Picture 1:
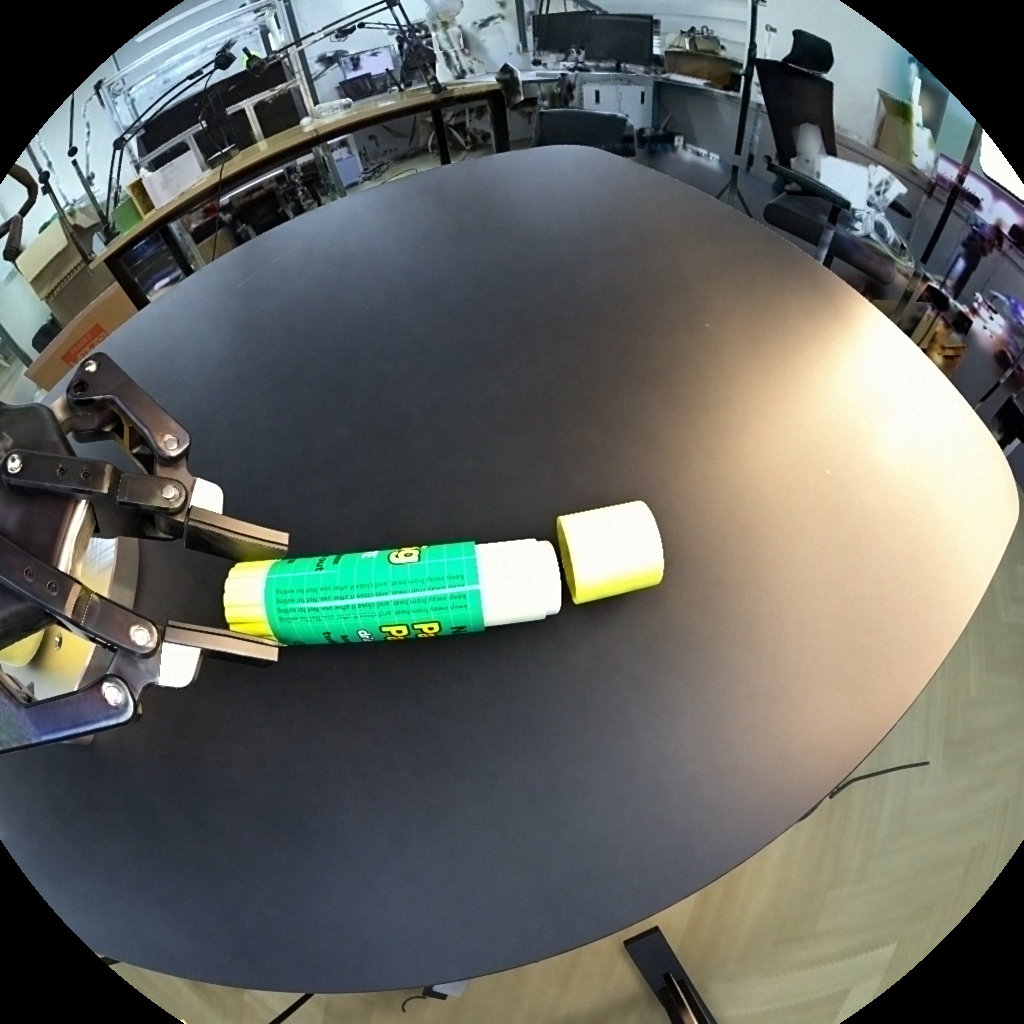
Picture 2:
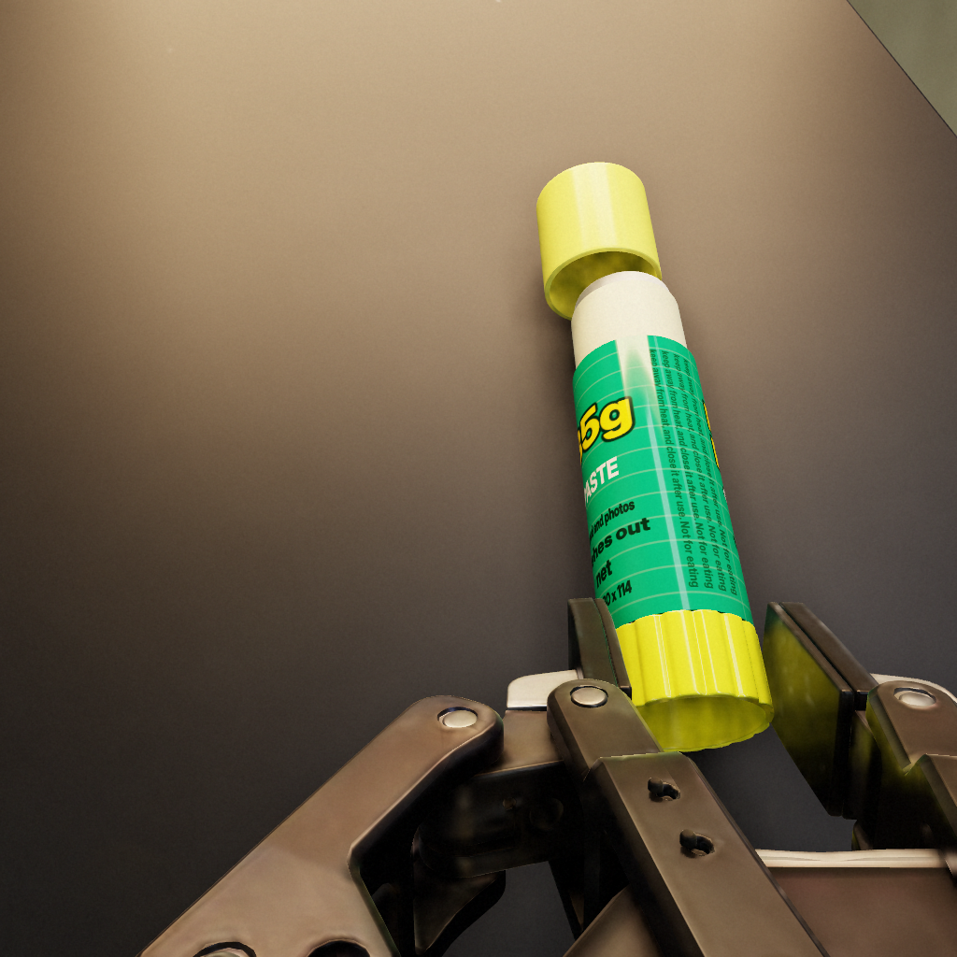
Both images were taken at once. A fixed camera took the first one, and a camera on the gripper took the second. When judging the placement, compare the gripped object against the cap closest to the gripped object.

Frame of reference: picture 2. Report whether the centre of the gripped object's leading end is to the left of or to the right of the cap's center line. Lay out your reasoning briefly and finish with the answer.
Leading end at (622, 306), cap at (603, 288)
Gap along the axis ≈ 5.8 mm
Pushed straight in, it lands at (619, 289)
Its miss has a component of 16.3 px to the right
Scale that way ≈ 3.93 px/mm
Offset = 16.3 / 3.93 = 4.1 mm
So: Right
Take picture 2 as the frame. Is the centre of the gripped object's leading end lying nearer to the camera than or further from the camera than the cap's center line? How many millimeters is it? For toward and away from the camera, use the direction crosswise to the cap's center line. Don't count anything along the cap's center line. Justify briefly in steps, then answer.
Picture 2: leading end at (622, 306), cap at (603, 288)
Picture 1: leading end at (552, 577), cap at (566, 560)
Let g be the gap along the axis, d the offset away from picture 2's camera, and s the offset to the right in picture 2
s ≈ 4.1 mm
In picture 2 it looks 5.5 mm out along the axis: 0.78 g + 0.62 d - 0.01 s = 5.5
In picture 1 it looks 5.7 mm out along the axis: 0.99 g + 0.09 d - 0.06 s = 5.7
Solving: g = 5.9 mm, d = 1.6 mm
So: Further, 1.6 mm
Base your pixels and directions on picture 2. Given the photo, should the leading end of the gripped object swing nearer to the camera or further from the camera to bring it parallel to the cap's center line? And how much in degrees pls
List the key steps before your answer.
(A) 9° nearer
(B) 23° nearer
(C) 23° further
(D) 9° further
If it were straight, the gripped object would be seen about 53° from end-on
It's seen about 44° from end-on
Its rear end leans 53 - 44 = 9° nearer to the camera, so its leading end points further from the camera
So: A
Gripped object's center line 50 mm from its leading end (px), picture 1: (403, 593)
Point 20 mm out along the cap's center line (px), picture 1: (508, 572)
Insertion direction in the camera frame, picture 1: [0.98, -0.20, 0.00]
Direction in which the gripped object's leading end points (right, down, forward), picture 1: [0.99, -0.10, 0.12]
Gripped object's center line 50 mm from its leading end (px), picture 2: (648, 463)
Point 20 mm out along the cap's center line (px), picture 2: (612, 351)
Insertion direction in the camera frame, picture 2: [-0.05, -0.89, 0.46]
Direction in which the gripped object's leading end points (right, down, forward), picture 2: [-0.02, -0.81, 0.58]
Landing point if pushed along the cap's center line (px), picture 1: (569, 573)
